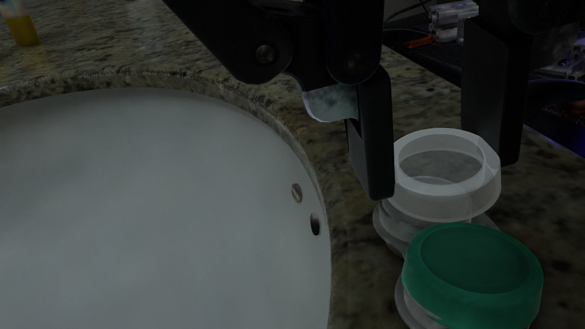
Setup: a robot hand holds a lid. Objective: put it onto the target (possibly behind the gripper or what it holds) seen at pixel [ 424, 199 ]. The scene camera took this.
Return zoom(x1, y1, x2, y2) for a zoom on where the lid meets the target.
zoom(340, 99, 570, 329)
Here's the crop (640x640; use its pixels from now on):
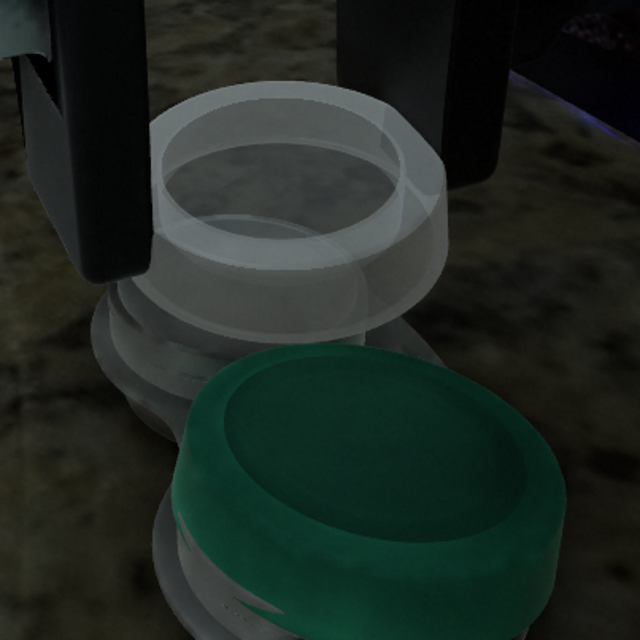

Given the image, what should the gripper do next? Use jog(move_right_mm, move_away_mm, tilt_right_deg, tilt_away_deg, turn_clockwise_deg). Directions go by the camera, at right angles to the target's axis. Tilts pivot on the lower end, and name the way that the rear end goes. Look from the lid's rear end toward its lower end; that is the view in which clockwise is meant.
jog(-4.2, 3.4, 1, 7, 0)
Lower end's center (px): (277, 232)
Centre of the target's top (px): (234, 280)
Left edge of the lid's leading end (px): (118, 230)
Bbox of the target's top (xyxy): [107, 213, 365, 361]
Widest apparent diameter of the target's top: 258 px
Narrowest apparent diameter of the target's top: 147 px
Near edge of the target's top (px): (231, 361)
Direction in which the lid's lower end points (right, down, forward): [0.19, 0.78, 0.60]

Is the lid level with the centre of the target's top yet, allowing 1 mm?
No
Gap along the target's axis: 8.7 mm
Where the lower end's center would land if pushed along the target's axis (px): (275, 301)
